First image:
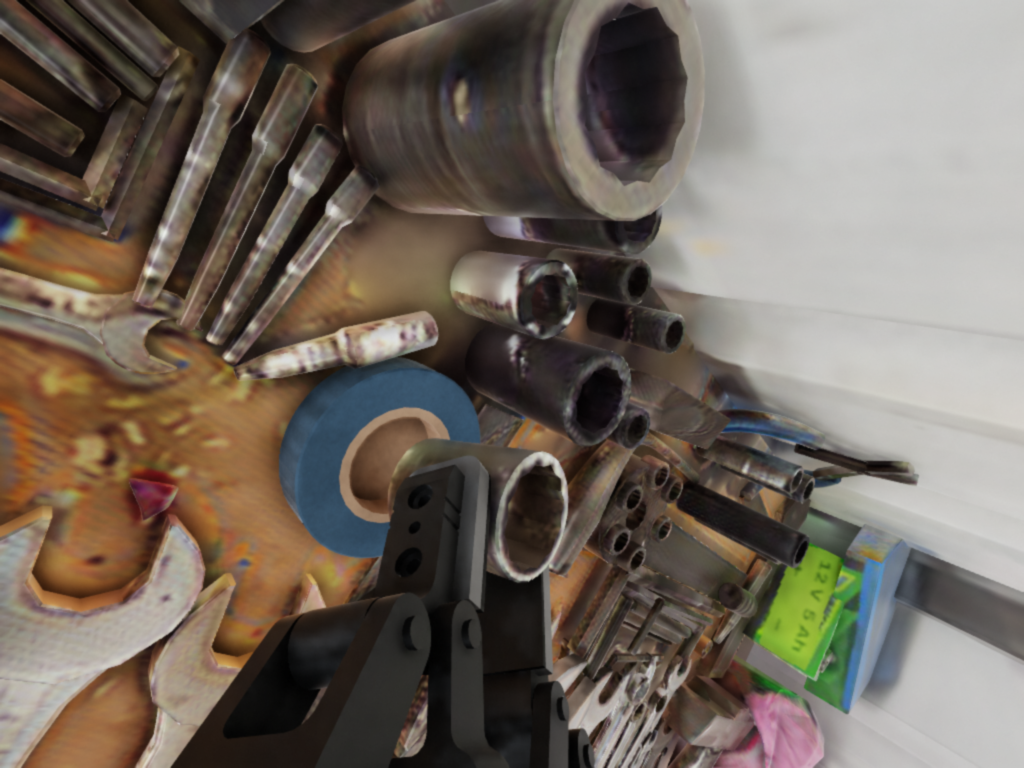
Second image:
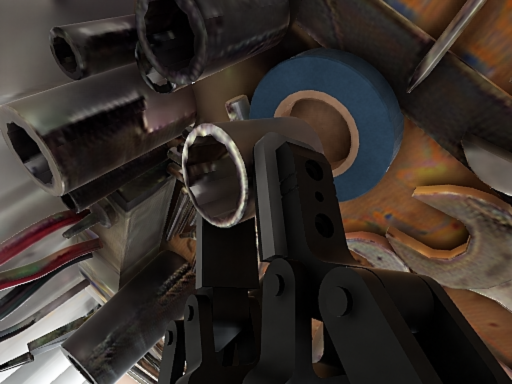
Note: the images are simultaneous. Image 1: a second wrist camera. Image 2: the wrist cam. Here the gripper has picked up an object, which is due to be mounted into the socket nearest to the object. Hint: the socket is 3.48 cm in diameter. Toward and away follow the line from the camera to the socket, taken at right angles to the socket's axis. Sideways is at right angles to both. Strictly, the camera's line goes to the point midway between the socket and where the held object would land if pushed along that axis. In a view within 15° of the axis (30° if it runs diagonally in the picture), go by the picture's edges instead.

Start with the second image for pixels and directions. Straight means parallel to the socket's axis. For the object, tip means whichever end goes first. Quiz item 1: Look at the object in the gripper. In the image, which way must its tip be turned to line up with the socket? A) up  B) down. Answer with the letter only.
A

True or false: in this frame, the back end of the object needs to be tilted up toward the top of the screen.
False
